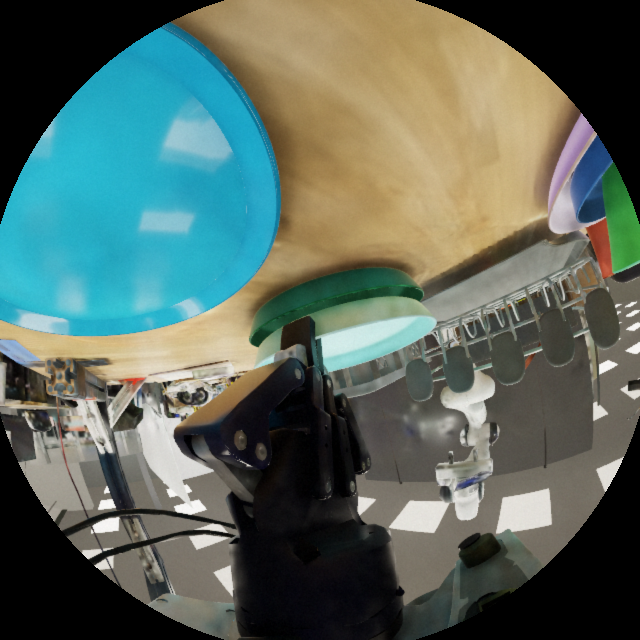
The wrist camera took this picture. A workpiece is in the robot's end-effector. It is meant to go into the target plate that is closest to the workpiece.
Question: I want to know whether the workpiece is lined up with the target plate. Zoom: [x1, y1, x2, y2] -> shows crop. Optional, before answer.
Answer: [130, 130, 490, 490]
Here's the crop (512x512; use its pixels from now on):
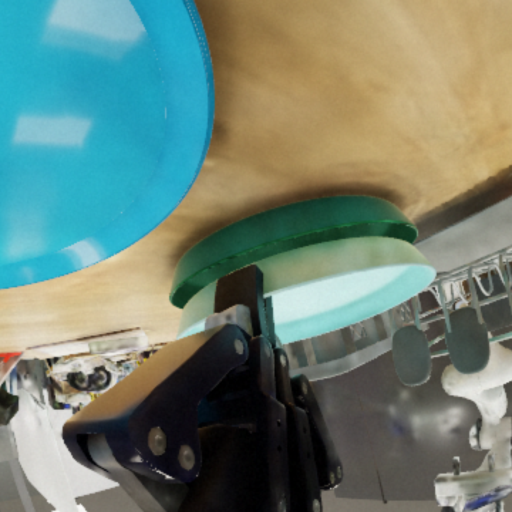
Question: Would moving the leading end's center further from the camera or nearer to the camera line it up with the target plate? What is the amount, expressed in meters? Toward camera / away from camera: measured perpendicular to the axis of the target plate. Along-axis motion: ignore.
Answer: Unclear from this view: somewhere between 0.0130 m nearer and 0.0090 m further. I'd look again from closer, or from another side.
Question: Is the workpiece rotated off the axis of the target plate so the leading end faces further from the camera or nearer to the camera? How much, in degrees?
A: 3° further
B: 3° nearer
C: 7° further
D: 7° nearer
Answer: C
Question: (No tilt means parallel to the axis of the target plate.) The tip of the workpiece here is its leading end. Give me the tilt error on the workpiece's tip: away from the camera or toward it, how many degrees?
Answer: Away from the camera, 7°
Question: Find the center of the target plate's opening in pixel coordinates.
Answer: [296, 276]
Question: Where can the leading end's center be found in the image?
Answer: [301, 292]
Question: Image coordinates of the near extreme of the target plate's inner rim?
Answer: [285, 239]
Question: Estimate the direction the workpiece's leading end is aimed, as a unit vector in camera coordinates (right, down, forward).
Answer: [-0.23, -0.91, 0.35]
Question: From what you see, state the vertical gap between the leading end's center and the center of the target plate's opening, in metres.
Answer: 0.0123 m
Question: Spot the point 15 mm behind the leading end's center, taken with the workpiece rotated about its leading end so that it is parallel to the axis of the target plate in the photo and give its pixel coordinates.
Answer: [307, 312]
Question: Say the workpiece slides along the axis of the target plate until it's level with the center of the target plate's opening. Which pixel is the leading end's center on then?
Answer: [297, 275]
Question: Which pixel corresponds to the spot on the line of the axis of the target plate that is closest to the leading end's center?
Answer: [301, 292]
